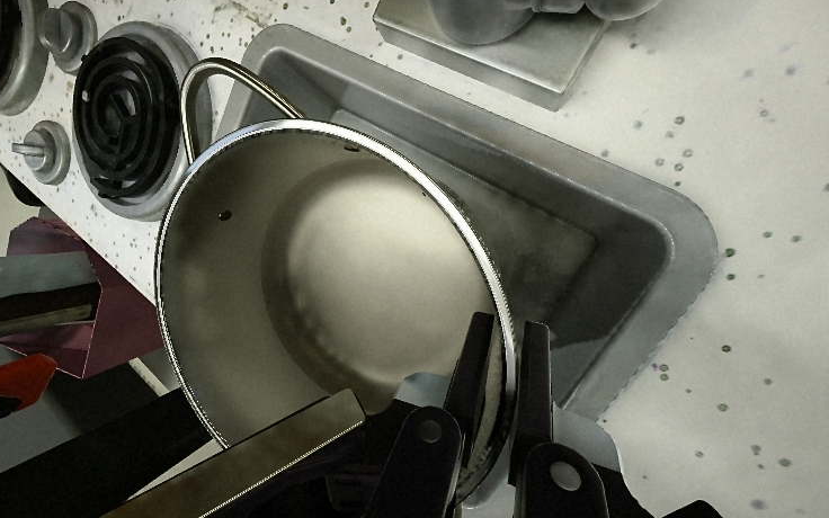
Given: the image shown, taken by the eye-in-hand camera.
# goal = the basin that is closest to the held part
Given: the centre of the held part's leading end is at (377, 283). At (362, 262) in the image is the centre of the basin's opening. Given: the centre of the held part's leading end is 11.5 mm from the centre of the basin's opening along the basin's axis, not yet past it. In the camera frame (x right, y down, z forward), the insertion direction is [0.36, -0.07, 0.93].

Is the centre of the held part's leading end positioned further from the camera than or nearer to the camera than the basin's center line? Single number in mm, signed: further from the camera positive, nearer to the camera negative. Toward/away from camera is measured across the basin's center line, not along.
-11
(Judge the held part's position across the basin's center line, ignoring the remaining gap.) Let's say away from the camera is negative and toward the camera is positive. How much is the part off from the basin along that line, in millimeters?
+11 mm
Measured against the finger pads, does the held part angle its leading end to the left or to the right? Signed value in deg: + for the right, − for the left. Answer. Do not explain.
0
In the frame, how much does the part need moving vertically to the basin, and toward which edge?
13 mm, toward the top edge
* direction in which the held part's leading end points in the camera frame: [0.38, -0.18, 0.91]
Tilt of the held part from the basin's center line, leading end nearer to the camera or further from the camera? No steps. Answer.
nearer
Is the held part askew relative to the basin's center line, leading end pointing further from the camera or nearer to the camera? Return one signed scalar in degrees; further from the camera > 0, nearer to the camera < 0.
-4
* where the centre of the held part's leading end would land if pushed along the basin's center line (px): (387, 280)
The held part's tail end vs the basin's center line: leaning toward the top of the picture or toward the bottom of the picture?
down
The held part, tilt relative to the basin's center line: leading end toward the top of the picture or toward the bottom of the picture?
up
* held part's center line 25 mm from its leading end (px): (351, 301)
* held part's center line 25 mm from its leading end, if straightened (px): (352, 294)
